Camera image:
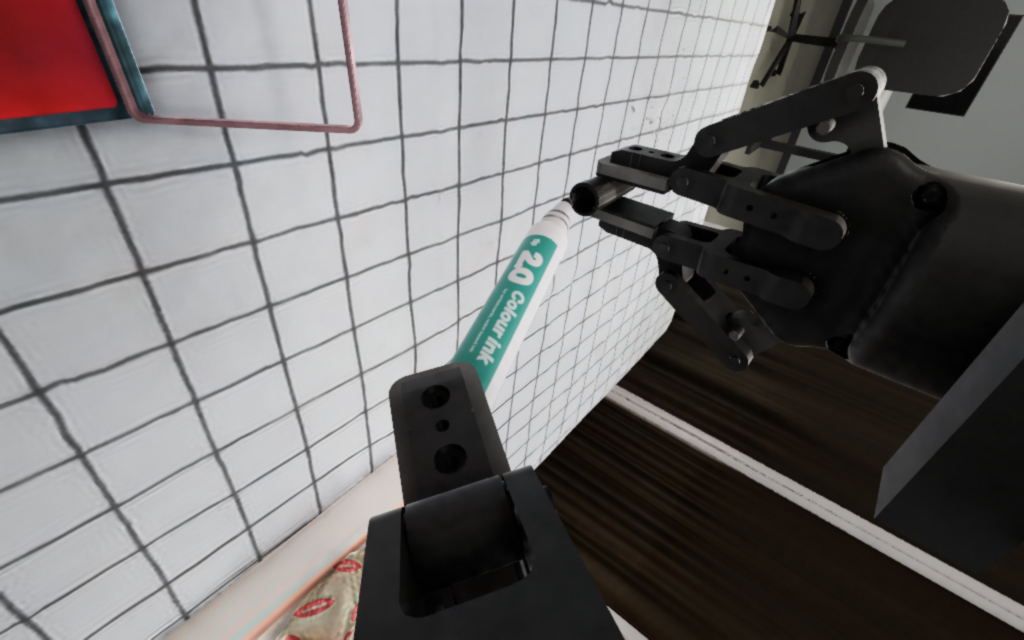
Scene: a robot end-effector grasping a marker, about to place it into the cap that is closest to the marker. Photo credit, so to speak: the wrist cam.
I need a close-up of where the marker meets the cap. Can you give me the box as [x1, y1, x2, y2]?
[490, 140, 620, 270]
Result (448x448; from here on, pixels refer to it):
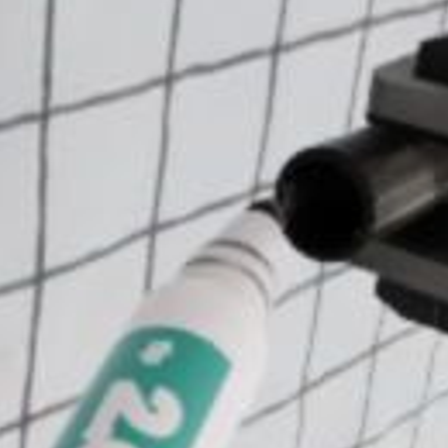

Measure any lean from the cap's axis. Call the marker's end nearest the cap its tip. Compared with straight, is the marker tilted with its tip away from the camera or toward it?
It's tilted with its tip away from the camera.

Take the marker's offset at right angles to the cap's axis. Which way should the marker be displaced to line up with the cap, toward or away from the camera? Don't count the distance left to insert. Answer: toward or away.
away

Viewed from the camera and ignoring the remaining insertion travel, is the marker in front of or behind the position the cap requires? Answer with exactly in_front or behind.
in_front
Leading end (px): (272, 202)
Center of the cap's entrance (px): (321, 207)
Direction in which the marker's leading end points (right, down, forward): [0.34, -0.67, 0.66]
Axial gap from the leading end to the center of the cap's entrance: 19 mm
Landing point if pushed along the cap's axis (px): (352, 164)
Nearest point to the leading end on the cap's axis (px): (241, 246)
